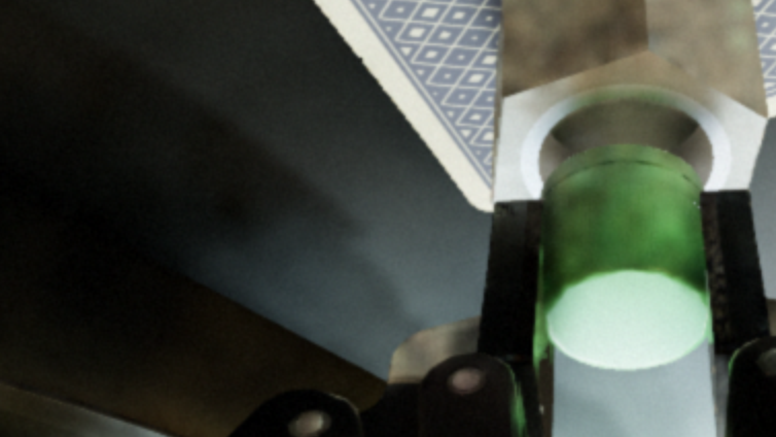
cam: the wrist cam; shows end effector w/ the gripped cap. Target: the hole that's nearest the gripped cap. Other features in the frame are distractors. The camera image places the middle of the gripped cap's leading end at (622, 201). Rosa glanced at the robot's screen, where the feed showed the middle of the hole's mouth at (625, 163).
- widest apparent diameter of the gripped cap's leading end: 166 px
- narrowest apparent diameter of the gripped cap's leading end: 111 px
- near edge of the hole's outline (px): (623, 97)
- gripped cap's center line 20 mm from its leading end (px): (627, 306)
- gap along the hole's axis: 5.6 mm
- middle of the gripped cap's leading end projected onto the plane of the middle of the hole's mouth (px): (621, 174)
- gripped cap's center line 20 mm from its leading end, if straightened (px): (627, 303)
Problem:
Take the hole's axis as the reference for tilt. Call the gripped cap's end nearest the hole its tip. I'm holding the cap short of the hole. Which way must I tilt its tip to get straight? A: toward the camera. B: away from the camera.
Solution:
B
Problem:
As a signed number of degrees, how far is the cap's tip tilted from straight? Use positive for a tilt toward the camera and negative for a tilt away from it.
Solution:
+2°
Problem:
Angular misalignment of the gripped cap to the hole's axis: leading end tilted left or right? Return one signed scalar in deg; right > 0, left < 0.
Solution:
0
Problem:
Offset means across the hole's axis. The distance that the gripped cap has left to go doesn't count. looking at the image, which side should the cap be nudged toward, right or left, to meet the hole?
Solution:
right
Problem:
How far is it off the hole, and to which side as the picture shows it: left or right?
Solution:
0.7 mm to the left
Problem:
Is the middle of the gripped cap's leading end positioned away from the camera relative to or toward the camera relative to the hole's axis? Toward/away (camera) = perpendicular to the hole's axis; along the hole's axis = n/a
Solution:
away
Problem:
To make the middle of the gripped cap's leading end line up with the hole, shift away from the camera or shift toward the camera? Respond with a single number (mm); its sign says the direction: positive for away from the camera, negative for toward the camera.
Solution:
-2.4
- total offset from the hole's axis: 2.6 mm
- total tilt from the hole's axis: 2°
